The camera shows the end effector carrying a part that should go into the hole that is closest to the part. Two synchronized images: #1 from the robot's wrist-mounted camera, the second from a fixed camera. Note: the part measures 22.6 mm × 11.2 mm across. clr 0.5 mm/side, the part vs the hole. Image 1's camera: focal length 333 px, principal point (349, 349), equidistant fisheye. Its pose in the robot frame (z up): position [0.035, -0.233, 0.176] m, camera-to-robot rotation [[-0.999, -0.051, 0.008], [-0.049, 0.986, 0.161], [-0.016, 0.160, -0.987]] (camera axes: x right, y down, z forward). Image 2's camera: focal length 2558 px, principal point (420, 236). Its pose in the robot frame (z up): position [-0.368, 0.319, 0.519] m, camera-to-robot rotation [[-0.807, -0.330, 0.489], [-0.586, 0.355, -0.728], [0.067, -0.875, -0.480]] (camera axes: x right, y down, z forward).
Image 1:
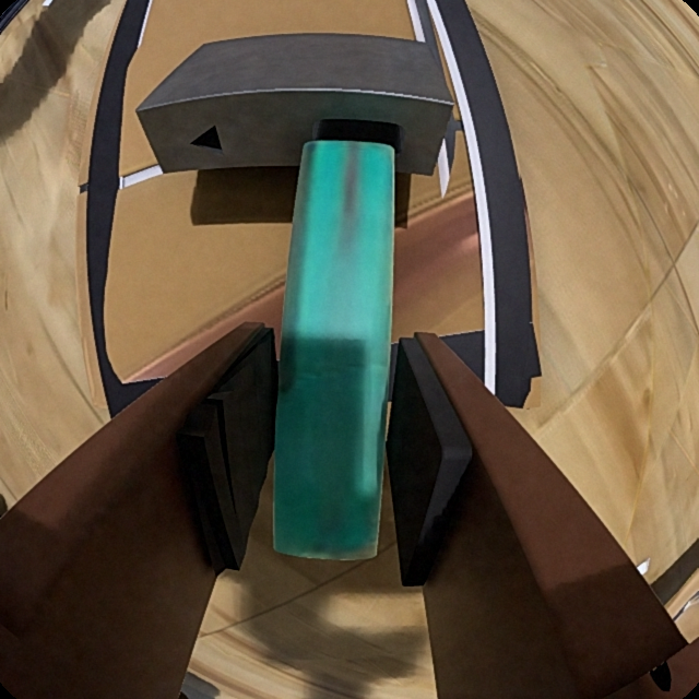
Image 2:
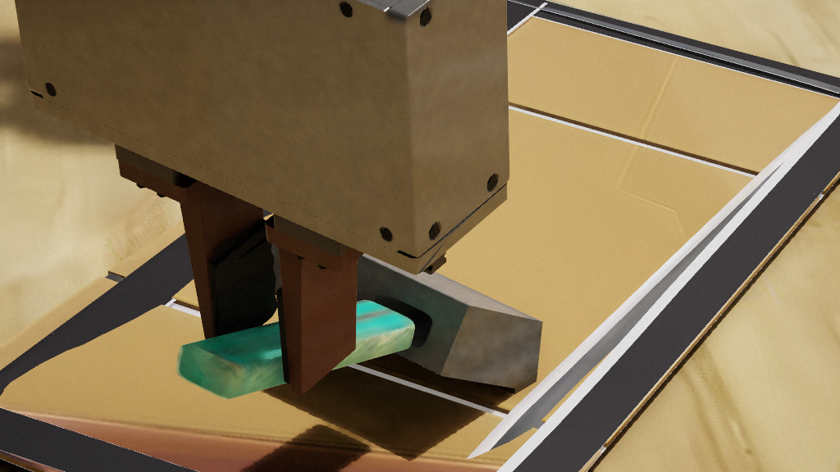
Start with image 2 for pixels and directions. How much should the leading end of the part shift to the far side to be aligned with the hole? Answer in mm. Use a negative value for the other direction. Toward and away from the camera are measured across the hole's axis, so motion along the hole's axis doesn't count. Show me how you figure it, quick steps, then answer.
Image 2: leading end at (388, 323), hole at (399, 320)
Image 1: leading end at (349, 150), hole at (358, 138)
Let g be the gap along the axis, d the offset away from image 2's camera, and s the offset downward in image 2
s ≈ 1.6 mm
In image 2 it looks 3.5 mm out along the axis: 0.49 g + 0.87 d = 3.5
In image 1 it looks -2.3 mm across the axis (right is positive): -0.98 d + 0.2 s = -2.3
Solving: g = 2.4 mm, d = 2.7 mm
Answer: -2.7
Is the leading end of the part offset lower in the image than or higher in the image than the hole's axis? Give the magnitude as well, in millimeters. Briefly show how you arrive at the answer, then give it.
Leading end at (388, 323), hole at (399, 320)
Gap along the axis ≈ 2.4 mm
Pushed straight in, it lands at (391, 324)
Its miss has a component of 5.0 px toward the bottom of the picture
Scale that way ≈ 3.07 px/mm
Offset = 5.0 / 3.07 = 1.6 mm
Answer: lower, 1.6 mm
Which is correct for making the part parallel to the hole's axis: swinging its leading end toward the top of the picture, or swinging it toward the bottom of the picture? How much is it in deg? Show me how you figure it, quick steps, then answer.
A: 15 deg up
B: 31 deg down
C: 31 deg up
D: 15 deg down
Leading end at (388, 323)
50 mm back along its center line: (297, 347)
If it were straight, that would be at (309, 308)
The difference has a component of 41.5 px toward the bottom of the picture
At about 3.24 px/mm, that's 41.5 / 3.24 = 12.8 mm
Its rear end leans asin(12.8 / 50) = 15° that way, so its leading end points toward the top of the picture
Answer: D
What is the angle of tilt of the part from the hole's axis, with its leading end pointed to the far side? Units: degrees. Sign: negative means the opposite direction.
-3
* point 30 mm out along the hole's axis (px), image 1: (353, 220)
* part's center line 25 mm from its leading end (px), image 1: (342, 234)
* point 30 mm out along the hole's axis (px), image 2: (353, 311)
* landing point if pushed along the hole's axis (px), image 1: (349, 144)
